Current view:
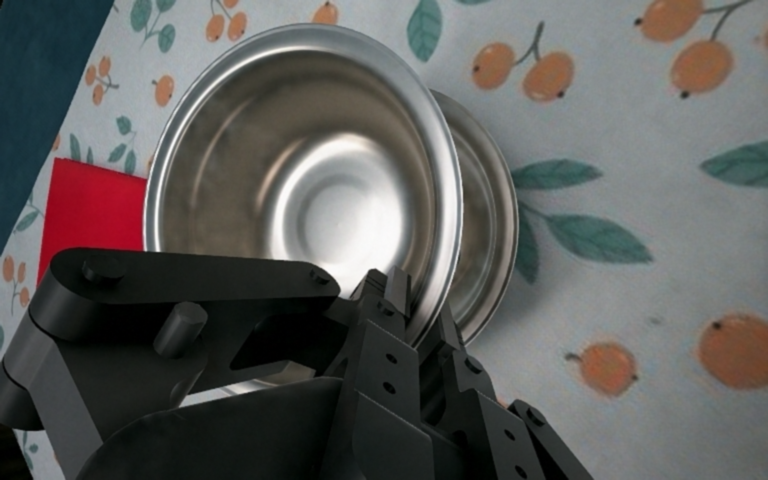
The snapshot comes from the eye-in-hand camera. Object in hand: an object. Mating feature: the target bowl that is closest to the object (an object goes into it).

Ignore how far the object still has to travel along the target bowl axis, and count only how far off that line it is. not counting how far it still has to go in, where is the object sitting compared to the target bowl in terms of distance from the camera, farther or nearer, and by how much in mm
farther, 6.3 mm
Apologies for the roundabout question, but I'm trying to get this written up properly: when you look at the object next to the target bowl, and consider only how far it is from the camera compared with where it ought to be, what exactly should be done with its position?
Move it closer to the camera
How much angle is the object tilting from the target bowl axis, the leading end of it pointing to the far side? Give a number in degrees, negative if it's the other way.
+6
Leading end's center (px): (340, 224)
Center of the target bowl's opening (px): (371, 229)
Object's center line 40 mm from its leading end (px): (282, 216)
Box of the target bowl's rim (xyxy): [276, 99, 498, 361]
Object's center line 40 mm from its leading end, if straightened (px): (273, 217)
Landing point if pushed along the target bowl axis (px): (360, 226)
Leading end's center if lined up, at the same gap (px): (351, 227)
